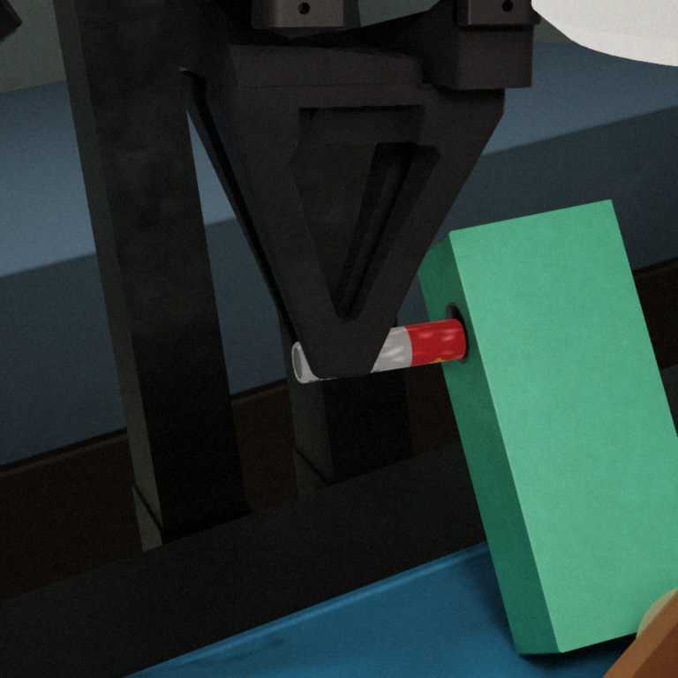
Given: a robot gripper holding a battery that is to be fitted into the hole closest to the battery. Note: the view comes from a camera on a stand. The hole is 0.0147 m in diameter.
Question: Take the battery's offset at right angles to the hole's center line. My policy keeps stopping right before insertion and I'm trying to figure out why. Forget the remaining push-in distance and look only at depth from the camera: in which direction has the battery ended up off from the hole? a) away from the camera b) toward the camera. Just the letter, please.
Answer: b
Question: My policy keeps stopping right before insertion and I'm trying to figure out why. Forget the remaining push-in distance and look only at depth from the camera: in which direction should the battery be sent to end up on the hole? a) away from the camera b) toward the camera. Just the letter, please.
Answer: a
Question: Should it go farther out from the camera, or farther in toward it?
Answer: Farther out from the camera, 5.2 mm.
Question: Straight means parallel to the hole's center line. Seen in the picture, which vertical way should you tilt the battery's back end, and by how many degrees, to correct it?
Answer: Down, 3°
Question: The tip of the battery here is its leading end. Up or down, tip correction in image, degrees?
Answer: Up 3°
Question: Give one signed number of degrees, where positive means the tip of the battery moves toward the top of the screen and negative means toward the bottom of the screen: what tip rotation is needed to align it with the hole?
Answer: 3
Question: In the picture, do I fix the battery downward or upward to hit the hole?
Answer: Fix it upward in the picture.
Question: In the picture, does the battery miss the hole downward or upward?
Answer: It misses downward in the picture.
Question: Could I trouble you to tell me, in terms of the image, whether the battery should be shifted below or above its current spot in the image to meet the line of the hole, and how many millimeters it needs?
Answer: Above, 1.5 mm
